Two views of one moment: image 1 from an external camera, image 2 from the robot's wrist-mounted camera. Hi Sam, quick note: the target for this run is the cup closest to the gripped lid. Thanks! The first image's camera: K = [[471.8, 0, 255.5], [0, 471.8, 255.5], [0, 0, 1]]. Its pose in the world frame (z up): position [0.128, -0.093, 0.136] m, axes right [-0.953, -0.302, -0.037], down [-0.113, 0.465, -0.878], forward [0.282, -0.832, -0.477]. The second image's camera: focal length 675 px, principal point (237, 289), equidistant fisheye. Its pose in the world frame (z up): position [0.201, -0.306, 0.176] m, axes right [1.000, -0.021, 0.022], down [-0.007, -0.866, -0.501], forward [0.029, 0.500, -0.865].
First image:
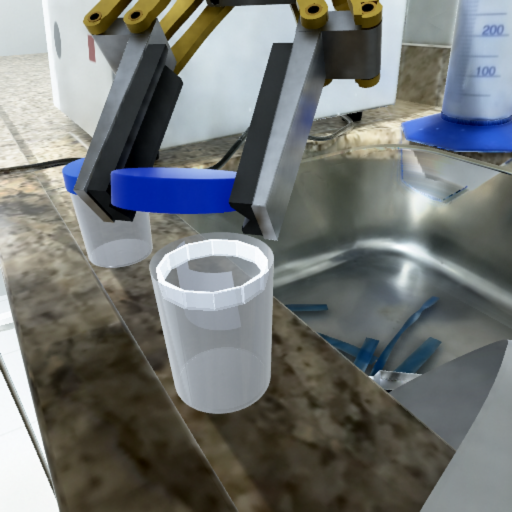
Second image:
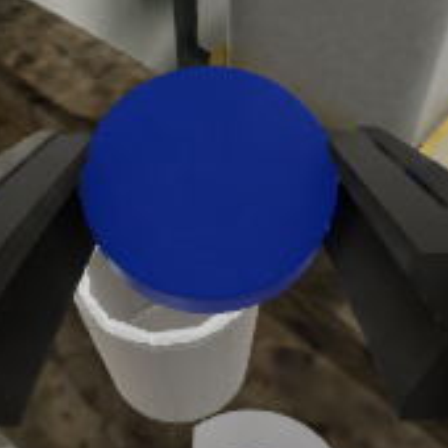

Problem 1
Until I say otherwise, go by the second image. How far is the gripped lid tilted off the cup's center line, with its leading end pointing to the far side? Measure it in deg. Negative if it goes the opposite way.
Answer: 15

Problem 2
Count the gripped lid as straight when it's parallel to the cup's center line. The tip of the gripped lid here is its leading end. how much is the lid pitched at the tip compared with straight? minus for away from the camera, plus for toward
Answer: -15°
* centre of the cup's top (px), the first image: (212, 263)
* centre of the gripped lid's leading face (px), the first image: (181, 203)
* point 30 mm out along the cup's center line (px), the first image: (204, 183)
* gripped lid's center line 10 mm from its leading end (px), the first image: (181, 173)
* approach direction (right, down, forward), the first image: [0.04, 0.88, 0.48]
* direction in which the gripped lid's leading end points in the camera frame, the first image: [-0.04, 0.97, 0.24]
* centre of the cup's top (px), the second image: (165, 256)
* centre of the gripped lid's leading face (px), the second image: (209, 195)
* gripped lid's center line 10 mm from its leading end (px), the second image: (208, 173)
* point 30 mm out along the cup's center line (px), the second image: (154, 165)
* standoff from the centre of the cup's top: 22 mm
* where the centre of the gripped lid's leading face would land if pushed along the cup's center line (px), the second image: (210, 258)
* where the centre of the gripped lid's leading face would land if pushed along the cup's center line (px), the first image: (188, 259)
